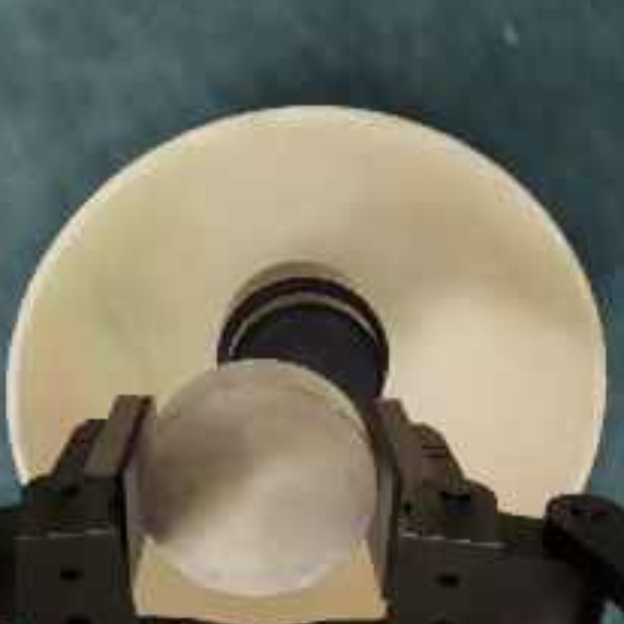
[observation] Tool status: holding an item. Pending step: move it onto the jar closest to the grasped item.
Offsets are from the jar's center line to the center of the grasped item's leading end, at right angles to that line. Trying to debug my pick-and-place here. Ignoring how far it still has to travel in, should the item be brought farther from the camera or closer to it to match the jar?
Closer
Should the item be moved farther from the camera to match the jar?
No
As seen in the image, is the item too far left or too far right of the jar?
Too far left
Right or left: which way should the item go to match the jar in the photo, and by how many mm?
Right, 11 mm
